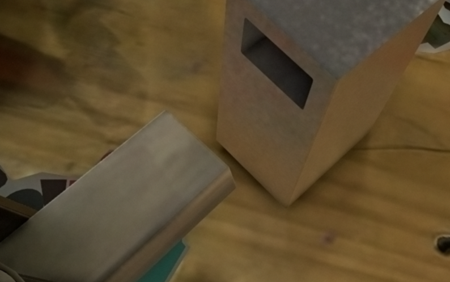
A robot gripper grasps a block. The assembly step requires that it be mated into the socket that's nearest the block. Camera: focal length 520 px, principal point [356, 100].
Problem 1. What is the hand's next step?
Swing the block's rear end 5° up in the image and 8° towards the camera, pivoting on its leading end. Twist it 6° clockwise, as seen from its rear end. Move the block 7 mm up in the image and 13 mm towards the camera. Then slide it straight in.
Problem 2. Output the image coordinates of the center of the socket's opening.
[274, 64]
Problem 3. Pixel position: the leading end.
[202, 148]
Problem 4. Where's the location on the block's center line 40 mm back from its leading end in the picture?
[71, 262]
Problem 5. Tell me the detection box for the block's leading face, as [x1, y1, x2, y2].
[165, 107, 237, 187]
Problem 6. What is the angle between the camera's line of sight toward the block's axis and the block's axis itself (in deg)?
81°
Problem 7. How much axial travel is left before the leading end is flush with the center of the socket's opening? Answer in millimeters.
26 mm
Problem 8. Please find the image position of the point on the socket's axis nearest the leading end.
[199, 118]
